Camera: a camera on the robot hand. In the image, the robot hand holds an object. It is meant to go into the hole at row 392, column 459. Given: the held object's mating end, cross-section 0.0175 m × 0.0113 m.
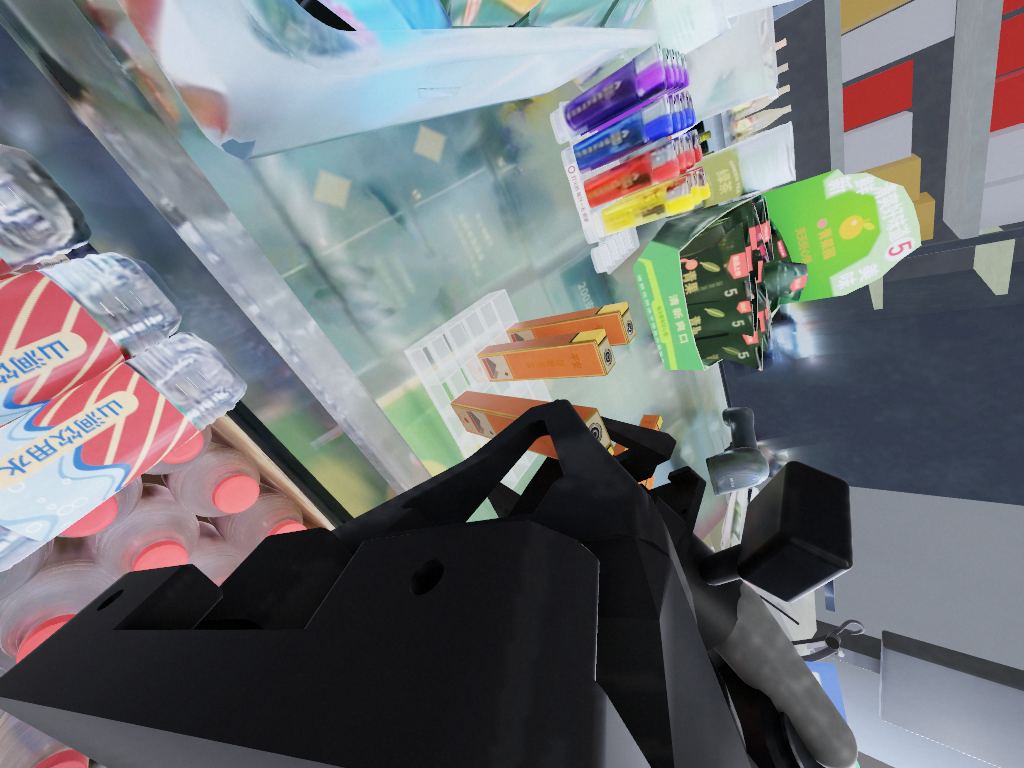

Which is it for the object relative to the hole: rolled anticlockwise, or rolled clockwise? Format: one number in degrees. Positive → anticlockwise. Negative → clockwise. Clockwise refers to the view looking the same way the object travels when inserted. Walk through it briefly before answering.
Across its leading end, its midline runs from [457, 418] to [474, 404]
Matched to the hole, that would run from [457, 417] to [475, 404]
So it's rolled about 1° anticlockwise
Answer: 1
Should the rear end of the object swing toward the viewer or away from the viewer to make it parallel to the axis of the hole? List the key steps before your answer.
Leading end at [466, 410]
30 mm back along its center line: [502, 418]
If it were straight, that would be at [512, 412]
The difference has a component of 9.4 px toward the viewer
At about 1.57 px/mm, that's 9.4 / 1.57 = 6.0 mm
Its rear end leans asin(6.0 / 30) = 12° that way, so its leading end points away from the viewer
Answer: away
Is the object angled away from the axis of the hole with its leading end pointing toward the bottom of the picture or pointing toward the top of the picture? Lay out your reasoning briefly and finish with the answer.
Leading end at [466, 410]
30 mm back along its center line: [502, 418]
If it were straight, that would be at [512, 412]
The difference has a component of 6.5 px toward the bottom of the picture
At about 2.35 px/mm, that's 6.5 / 2.35 = 2.8 mm
Its rear end leans asin(2.8 / 30) = 5° that way, so its leading end points toward the top of the picture
Answer: up
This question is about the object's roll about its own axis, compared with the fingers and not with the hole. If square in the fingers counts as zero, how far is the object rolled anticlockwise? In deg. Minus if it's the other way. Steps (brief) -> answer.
Across its leading end, its midline runs from [457, 418] to [474, 404]
Square in the fingers, that would run from [457, 417] to [475, 404]
So it's rolled about 1° anticlockwise
Answer: 1
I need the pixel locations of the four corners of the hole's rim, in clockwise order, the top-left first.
[441, 384], [459, 369], [474, 400], [458, 415]
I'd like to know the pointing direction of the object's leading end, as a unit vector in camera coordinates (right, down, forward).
[-0.60, -0.05, 0.80]
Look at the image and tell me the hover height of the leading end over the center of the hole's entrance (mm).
5.9
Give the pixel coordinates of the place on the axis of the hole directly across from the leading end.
[466, 392]
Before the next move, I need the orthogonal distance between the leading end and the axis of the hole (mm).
9.0
